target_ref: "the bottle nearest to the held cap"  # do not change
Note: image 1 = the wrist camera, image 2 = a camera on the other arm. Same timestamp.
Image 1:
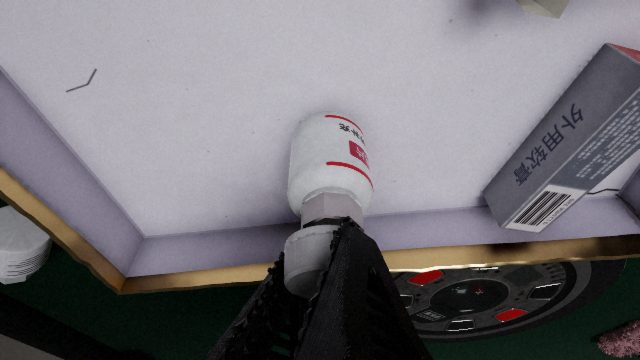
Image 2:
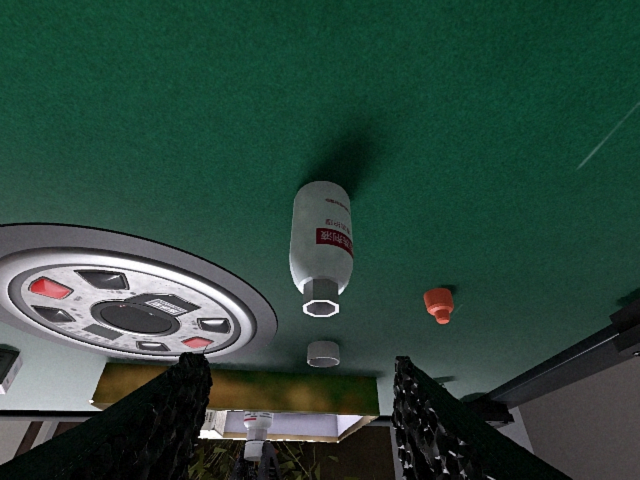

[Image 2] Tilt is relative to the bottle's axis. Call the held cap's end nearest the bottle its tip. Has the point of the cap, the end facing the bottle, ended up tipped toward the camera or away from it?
Away from it
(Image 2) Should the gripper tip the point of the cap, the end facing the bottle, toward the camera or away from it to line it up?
Toward the camera
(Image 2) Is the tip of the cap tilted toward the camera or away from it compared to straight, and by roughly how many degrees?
Away from the camera, 6°
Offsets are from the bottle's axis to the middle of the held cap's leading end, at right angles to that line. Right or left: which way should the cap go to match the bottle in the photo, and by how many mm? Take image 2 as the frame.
Left, 3 mm
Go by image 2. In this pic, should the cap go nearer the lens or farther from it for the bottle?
Farther
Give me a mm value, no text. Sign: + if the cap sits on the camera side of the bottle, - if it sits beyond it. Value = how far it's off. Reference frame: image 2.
2
